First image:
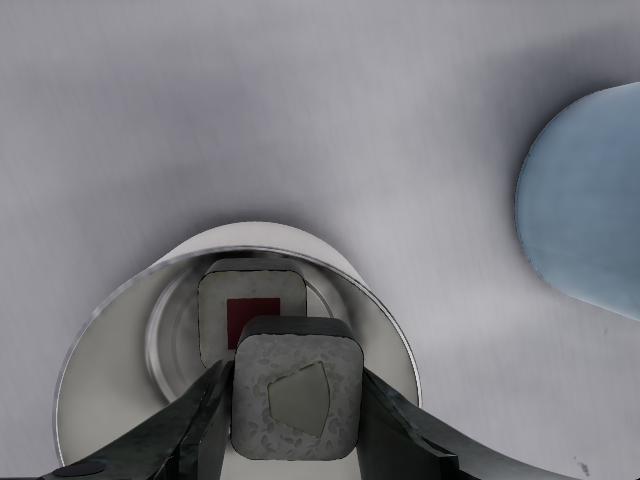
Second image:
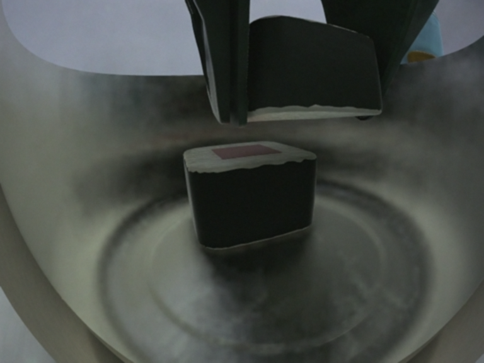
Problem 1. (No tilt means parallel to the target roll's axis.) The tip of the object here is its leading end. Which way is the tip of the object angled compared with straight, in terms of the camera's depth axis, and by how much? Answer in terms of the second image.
Toward the camera, 5°
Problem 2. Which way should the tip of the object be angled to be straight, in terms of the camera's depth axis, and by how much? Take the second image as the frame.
Away from the camera, 5°
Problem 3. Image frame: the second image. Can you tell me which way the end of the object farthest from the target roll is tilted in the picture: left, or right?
Left
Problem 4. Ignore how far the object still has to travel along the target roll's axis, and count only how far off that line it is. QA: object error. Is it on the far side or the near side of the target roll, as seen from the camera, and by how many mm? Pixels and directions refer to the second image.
Near side, 5.7 mm
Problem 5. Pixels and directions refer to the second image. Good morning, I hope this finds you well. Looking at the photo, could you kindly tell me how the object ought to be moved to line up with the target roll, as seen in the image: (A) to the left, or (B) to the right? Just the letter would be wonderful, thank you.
A
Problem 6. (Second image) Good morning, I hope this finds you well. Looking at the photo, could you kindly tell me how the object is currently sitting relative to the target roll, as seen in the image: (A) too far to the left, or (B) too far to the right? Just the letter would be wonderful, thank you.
B
